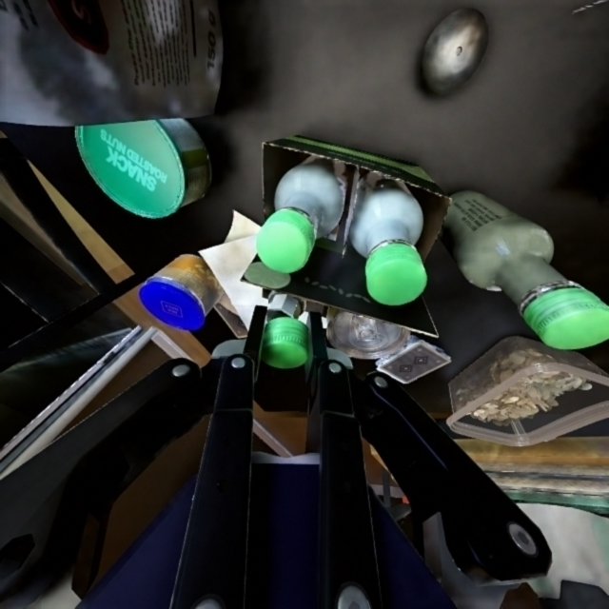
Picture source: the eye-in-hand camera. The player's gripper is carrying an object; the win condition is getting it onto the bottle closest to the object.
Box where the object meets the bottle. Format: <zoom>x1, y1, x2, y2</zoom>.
<zoom>230, 290, 340, 400</zoom>
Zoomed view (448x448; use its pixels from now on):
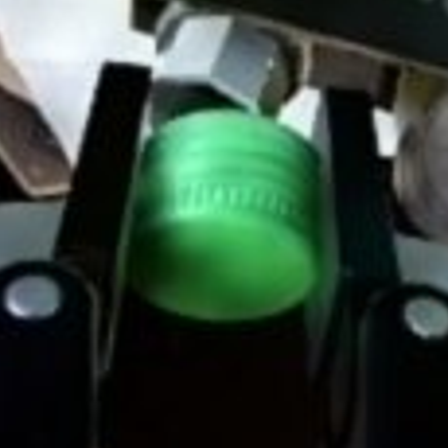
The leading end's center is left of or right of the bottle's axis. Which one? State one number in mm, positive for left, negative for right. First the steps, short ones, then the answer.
Leading end at (229, 165), bottle at (201, 125)
Gap along the axis ≈ 8.4 mm
Pushed straight on, it lands at (245, 123)
Its miss has a component of 39.6 px right
Scale that way ≈ 6.9 px/mm
Offset = 39.6 / 6.9 = 5.7 mm
=> -5.7
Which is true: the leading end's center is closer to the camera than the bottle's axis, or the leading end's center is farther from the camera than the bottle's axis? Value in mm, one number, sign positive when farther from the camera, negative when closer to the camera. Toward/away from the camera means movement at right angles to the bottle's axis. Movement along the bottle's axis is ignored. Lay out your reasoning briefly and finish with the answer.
Leading end at (229, 165), bottle at (201, 125)
Gap along the axis ≈ 8.4 mm
Pushed straight on, it lands at (245, 123)
Its miss has a component of 17.0 px closer to the camera
Scale that way ≈ 4.77 px/mm
Offset = 17.0 / 4.77 = 3.6 mm
=> -3.6
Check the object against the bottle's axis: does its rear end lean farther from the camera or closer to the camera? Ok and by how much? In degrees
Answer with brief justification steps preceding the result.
Leading end at (229, 165)
10 mm back along its center line: (225, 226)
If it were straight, that would be at (209, 220)
The difference has a component of 1.2 px farther from the camera
At about 4.85 px/mm, that's 1.2 / 4.85 = 0.2 mm
Its rear end leans asin(0.2 / 10) = 1° that way, so its leading end points closer to the camera
=> 1° farther
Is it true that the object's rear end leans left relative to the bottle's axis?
no
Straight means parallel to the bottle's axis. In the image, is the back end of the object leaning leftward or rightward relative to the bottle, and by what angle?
Rightward, 13°
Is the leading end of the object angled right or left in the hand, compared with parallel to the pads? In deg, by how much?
0°
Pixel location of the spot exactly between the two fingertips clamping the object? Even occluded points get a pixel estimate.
(230, 135)
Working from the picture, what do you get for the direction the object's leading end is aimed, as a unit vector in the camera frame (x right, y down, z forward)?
[-0.01, -0.71, 0.71]
